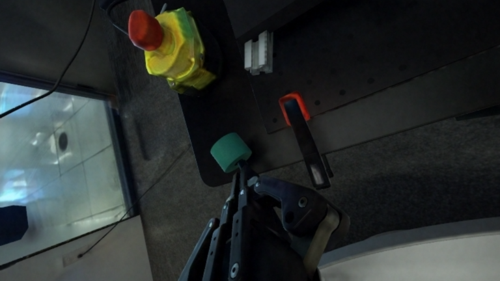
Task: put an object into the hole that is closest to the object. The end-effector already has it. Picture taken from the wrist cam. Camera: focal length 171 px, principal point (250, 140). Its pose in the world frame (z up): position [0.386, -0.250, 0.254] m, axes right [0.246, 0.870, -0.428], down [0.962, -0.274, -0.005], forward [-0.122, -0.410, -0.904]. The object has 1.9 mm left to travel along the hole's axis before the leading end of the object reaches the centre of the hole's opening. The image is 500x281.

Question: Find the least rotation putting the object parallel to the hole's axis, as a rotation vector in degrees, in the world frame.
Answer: [-8, 15, 1]

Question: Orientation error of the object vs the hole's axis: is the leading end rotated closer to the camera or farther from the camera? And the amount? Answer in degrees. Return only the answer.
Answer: farther, 14 deg

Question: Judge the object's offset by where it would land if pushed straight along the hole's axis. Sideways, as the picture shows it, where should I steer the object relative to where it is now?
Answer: Further left

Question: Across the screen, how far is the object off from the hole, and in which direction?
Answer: 2 mm to the right

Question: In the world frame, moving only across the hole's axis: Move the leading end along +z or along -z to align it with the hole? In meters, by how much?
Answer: Can't tell exactly from this view: somewhere between 0.006 m -z and 0.004 m +z. A closer look or another angle would help.

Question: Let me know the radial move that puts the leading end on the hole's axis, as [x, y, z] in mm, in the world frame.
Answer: [0.9, -1.7, 1.4]

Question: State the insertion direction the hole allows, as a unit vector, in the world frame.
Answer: [-0.89, -0.46, 0.00]

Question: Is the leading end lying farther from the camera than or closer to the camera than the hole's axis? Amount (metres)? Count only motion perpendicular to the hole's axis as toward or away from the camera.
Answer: Unclear from this view: somewhere between 0.002 m closer and 0.017 m farther. I'd look again from closer, or from another side.

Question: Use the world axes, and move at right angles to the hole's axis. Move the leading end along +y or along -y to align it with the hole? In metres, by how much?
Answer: -y, 0.002 m

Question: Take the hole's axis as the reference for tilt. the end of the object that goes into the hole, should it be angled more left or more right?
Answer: left

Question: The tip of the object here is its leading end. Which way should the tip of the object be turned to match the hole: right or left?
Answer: Left

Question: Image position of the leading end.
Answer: (241, 162)

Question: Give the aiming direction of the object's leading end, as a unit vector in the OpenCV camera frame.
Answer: [-0.46, -0.71, 0.54]

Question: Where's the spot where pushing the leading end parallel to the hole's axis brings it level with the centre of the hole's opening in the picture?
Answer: (240, 161)
